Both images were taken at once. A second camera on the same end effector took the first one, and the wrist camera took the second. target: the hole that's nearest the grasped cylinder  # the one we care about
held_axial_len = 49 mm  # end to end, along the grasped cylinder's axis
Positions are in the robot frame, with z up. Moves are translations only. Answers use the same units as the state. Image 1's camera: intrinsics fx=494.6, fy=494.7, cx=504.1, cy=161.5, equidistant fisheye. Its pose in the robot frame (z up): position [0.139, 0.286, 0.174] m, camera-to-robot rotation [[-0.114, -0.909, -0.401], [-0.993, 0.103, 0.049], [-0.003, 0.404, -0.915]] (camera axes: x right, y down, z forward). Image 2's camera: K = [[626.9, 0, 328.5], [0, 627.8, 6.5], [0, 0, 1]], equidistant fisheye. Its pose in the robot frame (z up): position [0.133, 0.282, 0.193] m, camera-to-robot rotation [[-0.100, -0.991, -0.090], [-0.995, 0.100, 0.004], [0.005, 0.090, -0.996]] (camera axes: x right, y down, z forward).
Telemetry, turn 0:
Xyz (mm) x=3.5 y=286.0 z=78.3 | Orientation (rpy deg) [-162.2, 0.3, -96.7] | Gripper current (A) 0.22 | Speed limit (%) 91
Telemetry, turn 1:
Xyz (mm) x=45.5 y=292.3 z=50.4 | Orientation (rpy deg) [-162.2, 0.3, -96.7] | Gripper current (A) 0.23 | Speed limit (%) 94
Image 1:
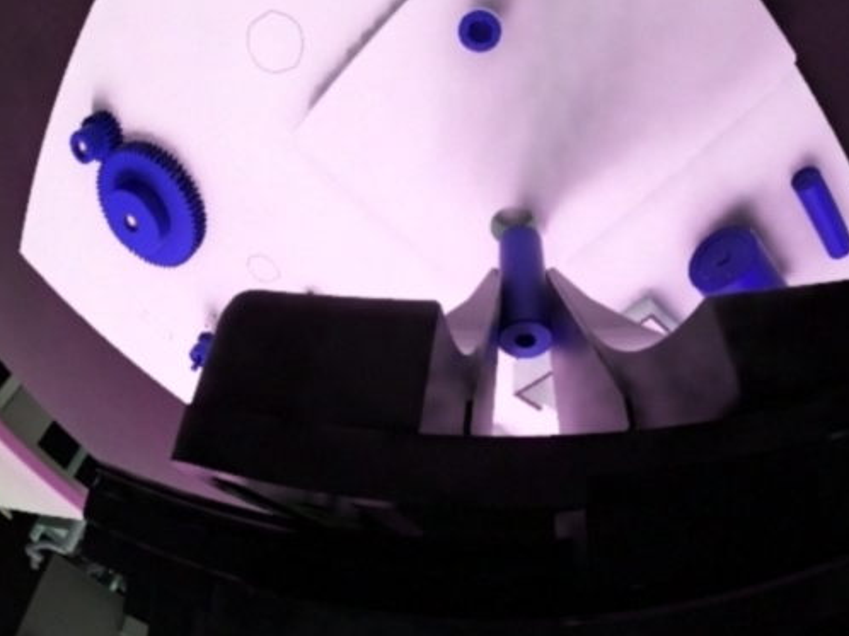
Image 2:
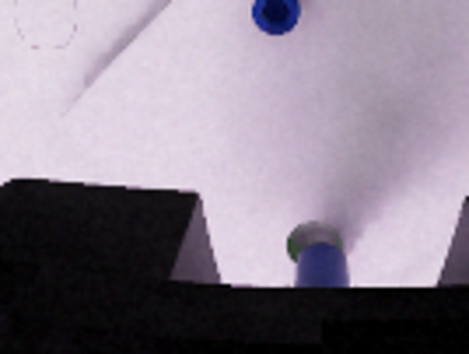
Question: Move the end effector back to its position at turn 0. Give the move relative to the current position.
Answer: x=-42.0 y=-6.3 z=27.9

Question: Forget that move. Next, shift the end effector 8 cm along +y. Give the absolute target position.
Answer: x=45.5 y=372.3 z=50.4

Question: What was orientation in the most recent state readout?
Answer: [-162.2, 0.3, -96.7]

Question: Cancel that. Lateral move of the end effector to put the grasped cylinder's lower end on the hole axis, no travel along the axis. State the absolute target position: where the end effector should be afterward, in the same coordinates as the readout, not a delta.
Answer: x=48.7 y=294.2 z=50.4
